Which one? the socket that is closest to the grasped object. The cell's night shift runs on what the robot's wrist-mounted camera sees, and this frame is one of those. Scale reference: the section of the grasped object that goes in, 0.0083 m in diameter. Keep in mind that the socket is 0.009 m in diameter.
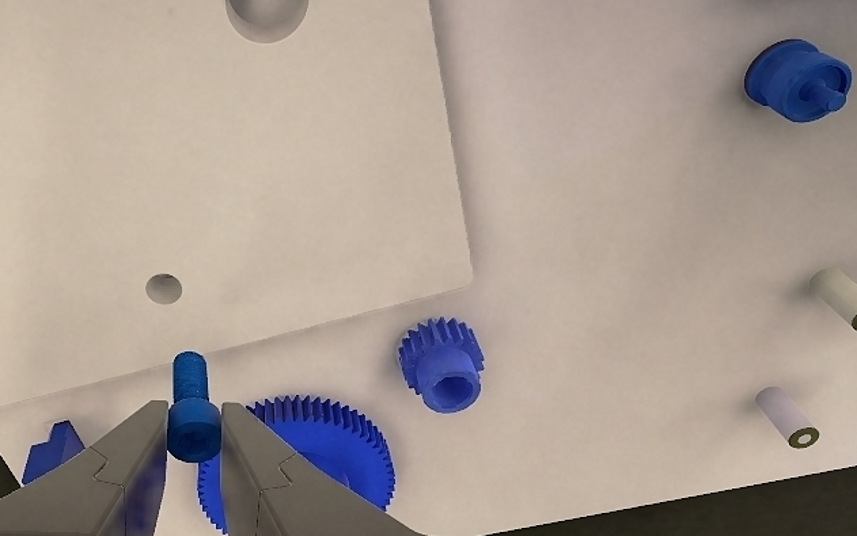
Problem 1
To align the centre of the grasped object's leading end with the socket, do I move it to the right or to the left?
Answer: left
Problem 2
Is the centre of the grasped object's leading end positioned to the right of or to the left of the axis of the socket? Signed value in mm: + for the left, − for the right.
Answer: -8.2
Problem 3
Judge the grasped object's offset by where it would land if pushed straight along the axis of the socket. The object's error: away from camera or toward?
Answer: Away from the camera.
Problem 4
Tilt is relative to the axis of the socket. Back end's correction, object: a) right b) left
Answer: b
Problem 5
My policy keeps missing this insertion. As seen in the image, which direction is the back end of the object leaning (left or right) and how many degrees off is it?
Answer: Right, 4 degrees
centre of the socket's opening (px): [163, 289]
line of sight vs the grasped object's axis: 37°
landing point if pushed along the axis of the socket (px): [192, 315]
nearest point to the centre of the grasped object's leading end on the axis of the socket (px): [158, 337]
